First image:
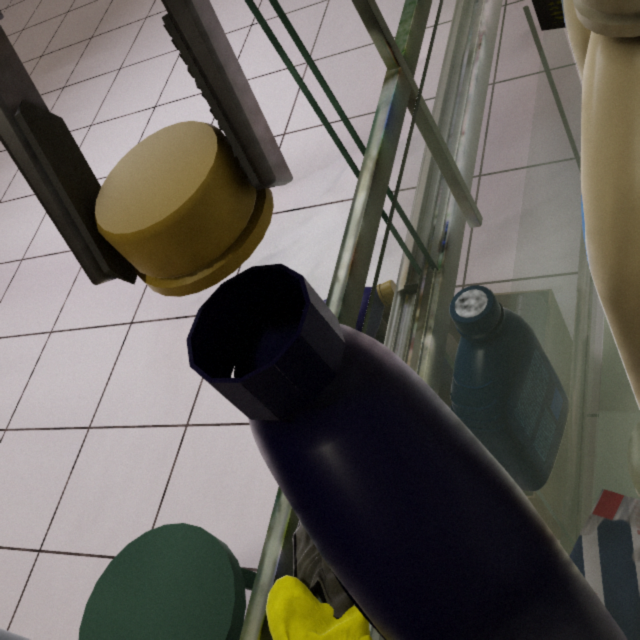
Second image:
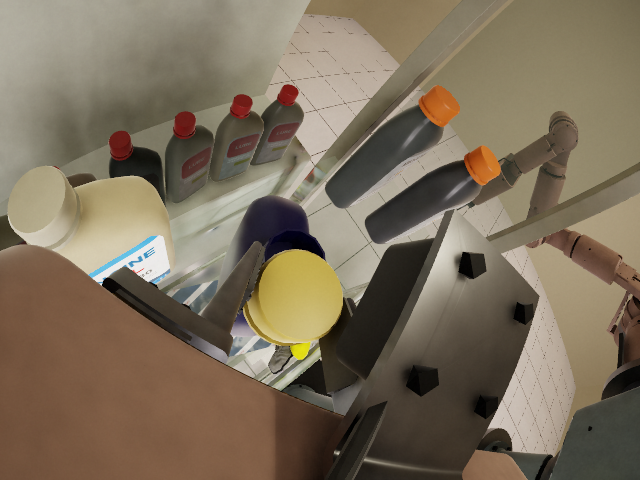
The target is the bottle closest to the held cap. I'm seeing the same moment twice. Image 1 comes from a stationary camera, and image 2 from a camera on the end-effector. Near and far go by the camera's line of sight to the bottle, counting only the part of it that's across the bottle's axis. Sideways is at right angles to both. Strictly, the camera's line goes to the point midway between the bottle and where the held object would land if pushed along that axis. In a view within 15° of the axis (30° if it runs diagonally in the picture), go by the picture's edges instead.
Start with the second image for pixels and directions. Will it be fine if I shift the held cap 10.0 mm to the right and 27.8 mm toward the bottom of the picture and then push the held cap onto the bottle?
No. That move goes the wrong way. Shift the held cap 10.0 mm to the right and 27.8 mm toward the top of the picture. Then guide it straight on.

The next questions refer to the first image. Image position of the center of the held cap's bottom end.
(205, 232)

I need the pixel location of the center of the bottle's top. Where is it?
(246, 320)

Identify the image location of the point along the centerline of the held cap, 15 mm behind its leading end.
(175, 198)

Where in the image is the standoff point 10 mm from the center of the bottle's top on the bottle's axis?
(226, 300)

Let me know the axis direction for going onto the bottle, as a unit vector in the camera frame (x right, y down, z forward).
[0.46, 0.55, 0.70]

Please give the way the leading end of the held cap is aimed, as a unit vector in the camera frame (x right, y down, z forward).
[0.46, 0.55, 0.70]

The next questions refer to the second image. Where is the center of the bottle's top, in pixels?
(296, 259)

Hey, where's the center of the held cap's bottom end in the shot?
(284, 302)

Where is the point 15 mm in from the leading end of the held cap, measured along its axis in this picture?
(295, 297)

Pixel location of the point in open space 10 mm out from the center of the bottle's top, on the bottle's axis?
(302, 254)

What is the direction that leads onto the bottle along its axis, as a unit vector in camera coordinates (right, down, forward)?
[-0.43, 0.33, 0.84]

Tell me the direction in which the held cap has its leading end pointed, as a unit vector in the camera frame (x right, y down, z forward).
[-0.43, 0.34, 0.84]

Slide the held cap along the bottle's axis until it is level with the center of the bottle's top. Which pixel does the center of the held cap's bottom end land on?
(278, 304)

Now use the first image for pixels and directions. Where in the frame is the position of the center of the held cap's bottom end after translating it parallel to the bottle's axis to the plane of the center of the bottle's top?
(226, 255)

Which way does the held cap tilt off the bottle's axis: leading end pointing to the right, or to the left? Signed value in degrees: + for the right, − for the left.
0.0

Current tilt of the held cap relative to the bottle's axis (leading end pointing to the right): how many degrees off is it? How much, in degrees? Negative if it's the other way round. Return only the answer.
0.0
